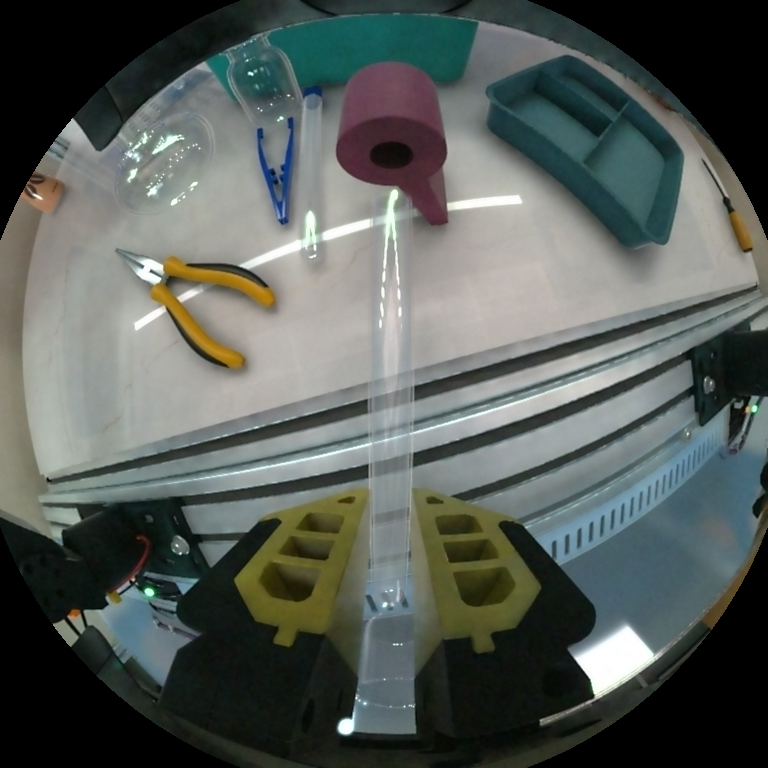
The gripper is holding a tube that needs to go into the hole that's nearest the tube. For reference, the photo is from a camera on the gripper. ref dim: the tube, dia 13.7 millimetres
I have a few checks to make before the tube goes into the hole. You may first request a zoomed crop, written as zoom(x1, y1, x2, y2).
zoom(230, 80, 510, 360)
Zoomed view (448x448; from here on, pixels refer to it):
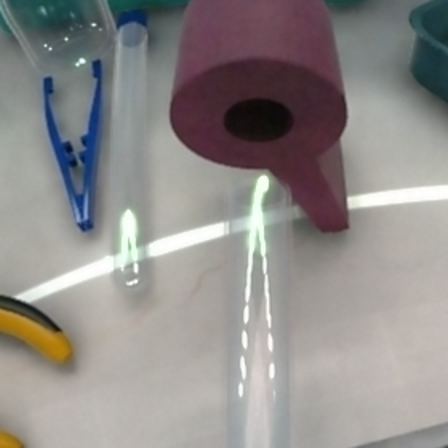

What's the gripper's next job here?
It's lined up and straight, so slide it straight in.

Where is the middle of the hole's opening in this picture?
(258, 121)

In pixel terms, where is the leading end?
(257, 192)

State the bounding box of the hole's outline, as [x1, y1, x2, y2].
[223, 98, 293, 142]

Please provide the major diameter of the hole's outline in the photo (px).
71

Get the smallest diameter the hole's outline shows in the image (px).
44

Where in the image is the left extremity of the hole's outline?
(223, 122)

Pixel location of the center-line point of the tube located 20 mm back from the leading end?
(257, 274)

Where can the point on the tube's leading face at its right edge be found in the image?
(290, 192)

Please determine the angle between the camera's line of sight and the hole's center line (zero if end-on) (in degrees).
46

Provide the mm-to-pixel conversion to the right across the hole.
4.3

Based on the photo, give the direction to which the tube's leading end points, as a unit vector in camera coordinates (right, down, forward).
[0.00, -1.00, -0.05]

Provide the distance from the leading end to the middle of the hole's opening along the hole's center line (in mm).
22.6

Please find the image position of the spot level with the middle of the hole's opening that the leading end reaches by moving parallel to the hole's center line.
(256, 119)

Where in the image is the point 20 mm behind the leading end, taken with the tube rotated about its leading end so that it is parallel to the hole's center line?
(257, 273)

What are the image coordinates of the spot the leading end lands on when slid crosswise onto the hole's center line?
(259, 193)
